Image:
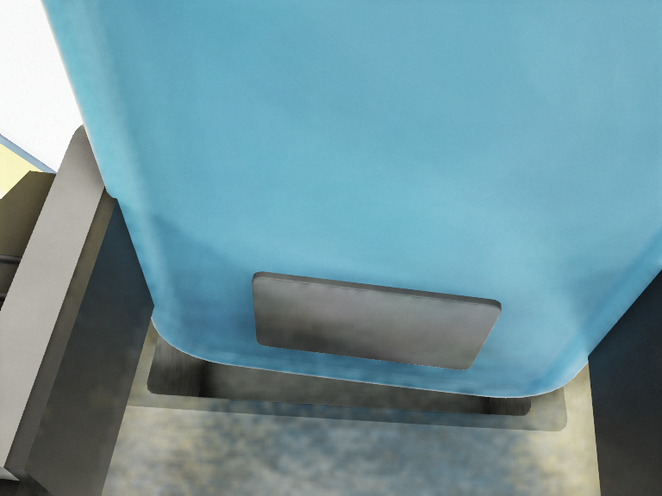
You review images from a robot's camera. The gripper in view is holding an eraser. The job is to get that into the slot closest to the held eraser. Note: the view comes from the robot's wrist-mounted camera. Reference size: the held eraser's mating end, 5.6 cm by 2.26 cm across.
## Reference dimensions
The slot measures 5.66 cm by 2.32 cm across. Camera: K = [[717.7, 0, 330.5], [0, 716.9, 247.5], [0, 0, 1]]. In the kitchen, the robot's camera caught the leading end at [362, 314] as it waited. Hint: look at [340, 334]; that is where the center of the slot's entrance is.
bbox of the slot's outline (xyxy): [144, 262, 532, 417]
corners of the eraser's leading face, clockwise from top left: [227, 235], [510, 269], [514, 404], [198, 365]
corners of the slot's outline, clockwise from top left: [175, 262], [520, 279], [532, 417], [144, 394]
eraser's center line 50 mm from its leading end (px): [413, 66]
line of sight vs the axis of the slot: 27.1°
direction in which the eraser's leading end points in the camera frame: [-0.06, 0.53, 0.84]
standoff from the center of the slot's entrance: 4.3 mm
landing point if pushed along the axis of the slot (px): [362, 328]
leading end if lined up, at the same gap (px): [339, 320]
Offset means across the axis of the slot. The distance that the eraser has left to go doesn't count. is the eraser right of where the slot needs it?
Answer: yes
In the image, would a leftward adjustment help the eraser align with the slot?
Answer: Yes
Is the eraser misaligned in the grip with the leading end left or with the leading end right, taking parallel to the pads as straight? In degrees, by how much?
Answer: left, 0.7°
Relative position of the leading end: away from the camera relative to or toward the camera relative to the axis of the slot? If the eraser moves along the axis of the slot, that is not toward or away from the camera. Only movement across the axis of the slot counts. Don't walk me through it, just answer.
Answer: away
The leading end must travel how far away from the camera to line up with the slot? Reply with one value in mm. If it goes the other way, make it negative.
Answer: -1.1
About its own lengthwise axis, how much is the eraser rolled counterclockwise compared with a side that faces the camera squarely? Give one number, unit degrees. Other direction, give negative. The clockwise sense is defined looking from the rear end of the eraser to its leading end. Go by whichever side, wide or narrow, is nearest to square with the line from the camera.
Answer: 5.4
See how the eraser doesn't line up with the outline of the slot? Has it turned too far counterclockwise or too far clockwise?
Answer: clockwise
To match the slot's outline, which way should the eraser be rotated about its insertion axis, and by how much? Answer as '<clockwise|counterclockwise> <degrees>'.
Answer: counterclockwise 2.0
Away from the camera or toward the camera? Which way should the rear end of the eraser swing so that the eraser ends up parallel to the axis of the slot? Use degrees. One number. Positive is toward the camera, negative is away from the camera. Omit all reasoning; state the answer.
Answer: -1.6
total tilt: 4.8°
